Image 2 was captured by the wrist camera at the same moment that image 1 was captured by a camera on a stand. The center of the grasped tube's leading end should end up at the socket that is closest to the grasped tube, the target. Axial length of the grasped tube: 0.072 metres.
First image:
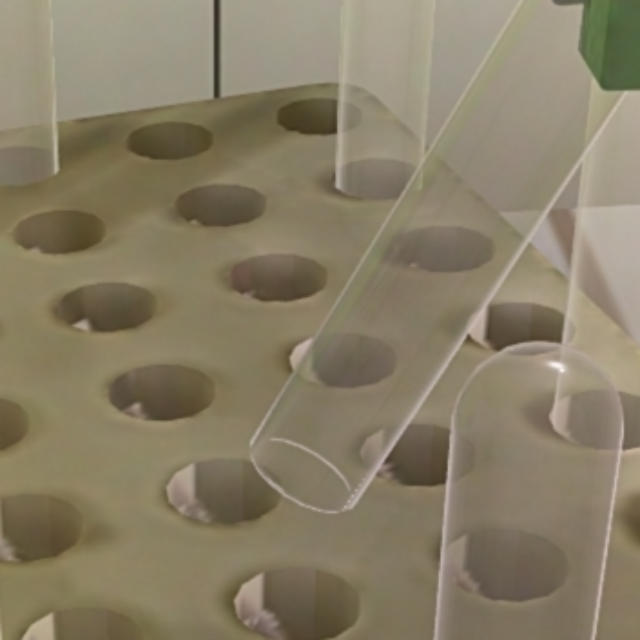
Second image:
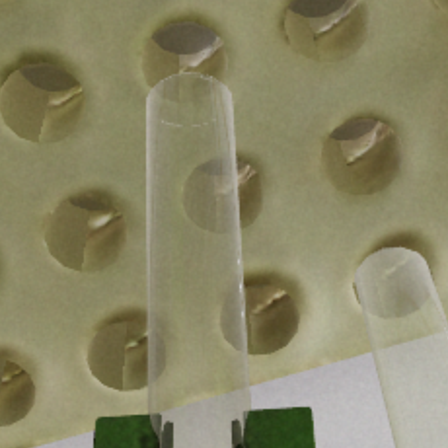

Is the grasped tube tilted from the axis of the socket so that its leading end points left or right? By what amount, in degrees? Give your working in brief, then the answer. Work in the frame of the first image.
Leading end at (301, 475)
30 mm back along its center line: (472, 206)
If it were straight, that would be at (310, 179)
The difference has a component of 164.7 px right
At about 12.01 px/mm, that's 164.7 / 12.01 = 13.7 mm
Its back end leans asin(13.7 / 30) = 27° that way, so its leading end points left
Answer: left, 27°
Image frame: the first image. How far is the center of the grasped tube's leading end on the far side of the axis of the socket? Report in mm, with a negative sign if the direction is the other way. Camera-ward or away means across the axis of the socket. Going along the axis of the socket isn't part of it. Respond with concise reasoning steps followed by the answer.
The first image: leading end at (301, 475), socket at (297, 604)
The second image: leading end at (189, 99), socket at (184, 62)
Let g be the gap along the axis, d the offset away from the first image's camera, and s the offset to the right in the first image
s ≈ -0.1 mm
In the first image it looks 12.0 mm out along the axis: 0.8 g + 0.6 d = 12.0
In the second image it looks 0.5 mm across the axis (right is positive): 0.99 d - 0.1 s = 0.5
Solving: g = 14.6 mm, d = 0.5 mm
Answer: 0.5
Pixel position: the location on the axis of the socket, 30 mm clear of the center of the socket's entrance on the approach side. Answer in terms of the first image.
(306, 334)
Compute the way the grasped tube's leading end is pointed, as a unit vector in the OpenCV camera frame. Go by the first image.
[-0.40, 0.73, 0.56]
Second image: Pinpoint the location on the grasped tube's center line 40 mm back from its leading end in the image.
(198, 366)
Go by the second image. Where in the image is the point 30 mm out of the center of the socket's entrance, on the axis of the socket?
(185, 145)
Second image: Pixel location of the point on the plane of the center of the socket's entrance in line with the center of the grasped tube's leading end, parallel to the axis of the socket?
(188, 62)
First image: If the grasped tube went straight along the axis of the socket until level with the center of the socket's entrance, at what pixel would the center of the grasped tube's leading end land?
(297, 601)
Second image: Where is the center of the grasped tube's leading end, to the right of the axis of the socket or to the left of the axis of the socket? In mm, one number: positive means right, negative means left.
0.5
